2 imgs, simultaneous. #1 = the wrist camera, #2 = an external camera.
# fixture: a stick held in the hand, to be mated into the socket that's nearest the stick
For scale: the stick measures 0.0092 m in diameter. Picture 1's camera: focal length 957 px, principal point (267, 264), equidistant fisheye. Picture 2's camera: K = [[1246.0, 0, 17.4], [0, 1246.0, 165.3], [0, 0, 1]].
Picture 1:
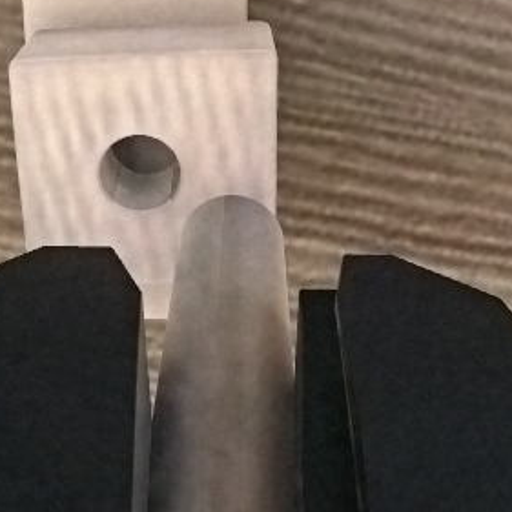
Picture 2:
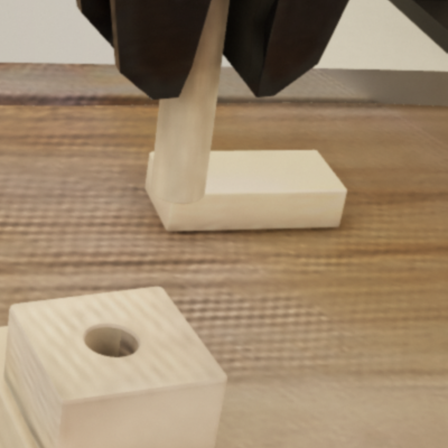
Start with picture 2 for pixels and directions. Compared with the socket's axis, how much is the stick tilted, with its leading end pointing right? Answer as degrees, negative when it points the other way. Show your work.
Leading end at (177, 191)
20 mm back along its center line: (190, 83)
If it were straight, that would be at (193, 84)
The difference has a component of 3.4 px left
At about 6.21 px/mm, that's 3.4 / 6.21 = 0.5 mm
Its rear end leans asin(0.5 / 20) = 1° that way, so its leading end points right
So: 1
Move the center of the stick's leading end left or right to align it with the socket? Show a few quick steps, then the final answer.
Leading end at (177, 191), socket at (111, 338)
Gap along the axis ≈ 26.2 mm
Pushed straight in, it lands at (158, 319)
Its miss has a component of 43.6 px right
Scale that way ≈ 5.68 px/mm
Offset = 43.6 / 5.68 = 7.7 mm
So: left
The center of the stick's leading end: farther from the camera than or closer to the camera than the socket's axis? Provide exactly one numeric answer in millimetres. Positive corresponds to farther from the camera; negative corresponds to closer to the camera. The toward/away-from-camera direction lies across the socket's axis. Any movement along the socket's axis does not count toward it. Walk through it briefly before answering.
Picture 2: leading end at (177, 191), socket at (111, 338)
Picture 1: leading end at (231, 241), socket at (139, 175)
Let g be the gap along the axis, d the offset away from picture 2's camera, and s the offset to the right in picture 2
s ≈ 7.7 mm
In picture 2 it looks 26.1 mm out along the axis: 0.82 g + 0.57 d - 0.01 s = 26.1
In picture 1 it looks 3.9 mm out along the axis: 0.37 g - 0.91 d + 0.21 s = 3.9
Solving: g = 26.2 mm, d = 8.2 mm
So: 8.2
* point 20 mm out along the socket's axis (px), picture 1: (123, 250)
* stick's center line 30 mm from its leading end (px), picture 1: (224, 444)
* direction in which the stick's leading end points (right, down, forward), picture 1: [-0.02, -0.44, 0.90]
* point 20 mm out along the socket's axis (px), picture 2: (124, 240)
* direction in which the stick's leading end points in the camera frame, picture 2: [-0.04, 0.89, 0.46]
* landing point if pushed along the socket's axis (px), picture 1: (229, 143)
